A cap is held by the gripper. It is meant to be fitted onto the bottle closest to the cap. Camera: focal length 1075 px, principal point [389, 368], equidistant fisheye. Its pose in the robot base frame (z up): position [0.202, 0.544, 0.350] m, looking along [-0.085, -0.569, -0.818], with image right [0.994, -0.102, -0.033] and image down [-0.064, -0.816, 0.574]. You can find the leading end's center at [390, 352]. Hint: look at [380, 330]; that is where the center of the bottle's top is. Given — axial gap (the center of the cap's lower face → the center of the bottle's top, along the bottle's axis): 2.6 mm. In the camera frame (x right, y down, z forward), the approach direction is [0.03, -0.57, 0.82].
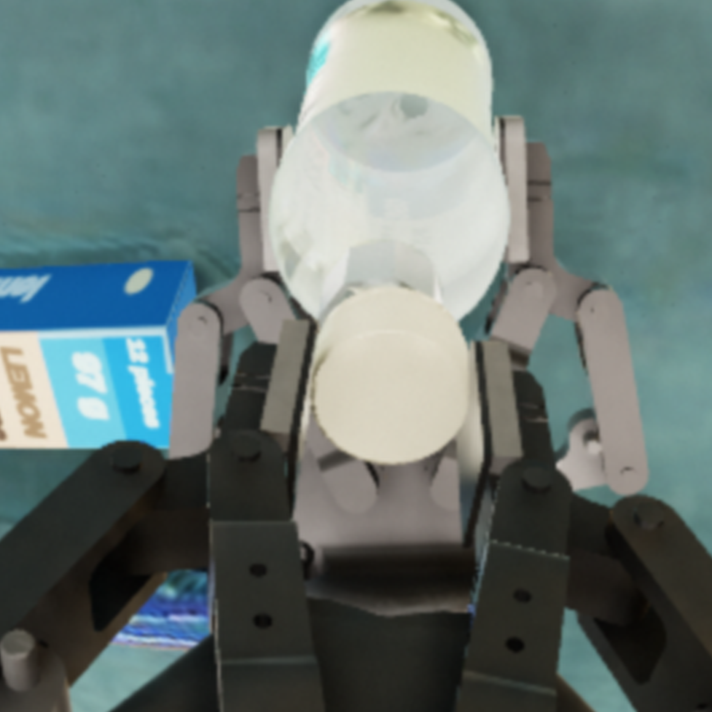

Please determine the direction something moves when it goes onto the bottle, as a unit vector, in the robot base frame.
[0.00, 0.00, -1.00]
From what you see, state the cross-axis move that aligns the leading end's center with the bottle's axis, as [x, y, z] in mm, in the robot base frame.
[-1.9, 3.8, 0.0]
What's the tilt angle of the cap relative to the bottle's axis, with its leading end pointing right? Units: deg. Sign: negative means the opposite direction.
0
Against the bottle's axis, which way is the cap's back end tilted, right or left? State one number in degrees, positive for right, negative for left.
0
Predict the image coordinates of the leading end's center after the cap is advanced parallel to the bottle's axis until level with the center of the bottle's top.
[391, 345]
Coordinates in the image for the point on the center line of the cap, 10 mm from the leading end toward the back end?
[389, 377]
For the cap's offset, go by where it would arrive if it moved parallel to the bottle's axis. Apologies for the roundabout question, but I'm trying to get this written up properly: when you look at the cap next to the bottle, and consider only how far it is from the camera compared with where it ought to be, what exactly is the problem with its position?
It's too far from the camera
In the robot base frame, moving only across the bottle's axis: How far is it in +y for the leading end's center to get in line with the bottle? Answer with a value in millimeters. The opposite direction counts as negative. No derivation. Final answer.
+3.8
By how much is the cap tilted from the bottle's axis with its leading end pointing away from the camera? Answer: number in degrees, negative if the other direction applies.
+4
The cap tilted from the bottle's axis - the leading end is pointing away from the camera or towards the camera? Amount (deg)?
4° away
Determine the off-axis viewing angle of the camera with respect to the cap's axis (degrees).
30
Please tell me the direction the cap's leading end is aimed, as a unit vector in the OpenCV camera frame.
[0.02, -0.51, 0.86]
